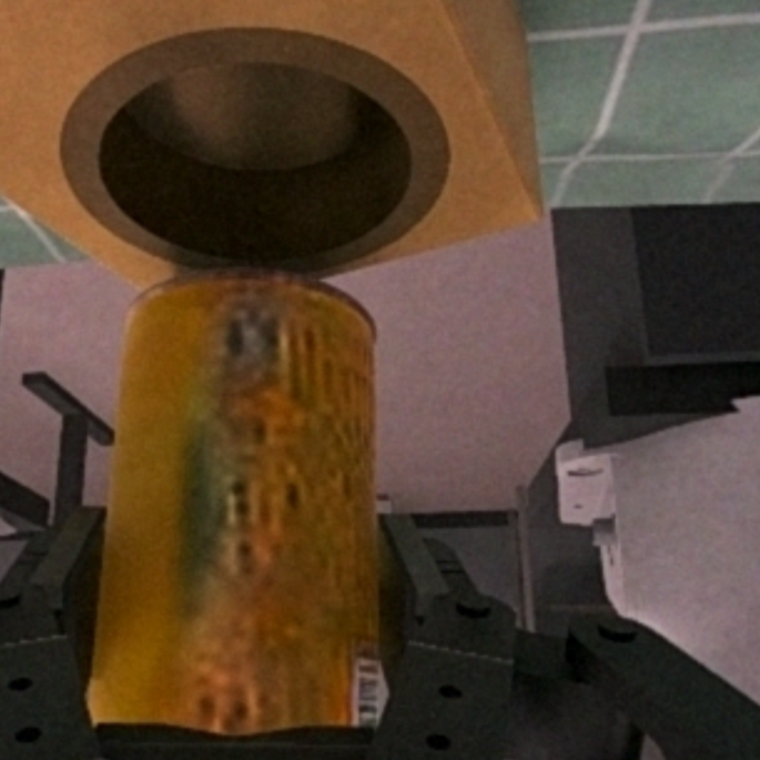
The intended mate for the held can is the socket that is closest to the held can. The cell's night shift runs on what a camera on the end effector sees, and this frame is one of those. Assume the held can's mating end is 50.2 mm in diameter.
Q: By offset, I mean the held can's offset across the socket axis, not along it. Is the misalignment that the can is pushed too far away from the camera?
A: Yes
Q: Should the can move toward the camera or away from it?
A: toward
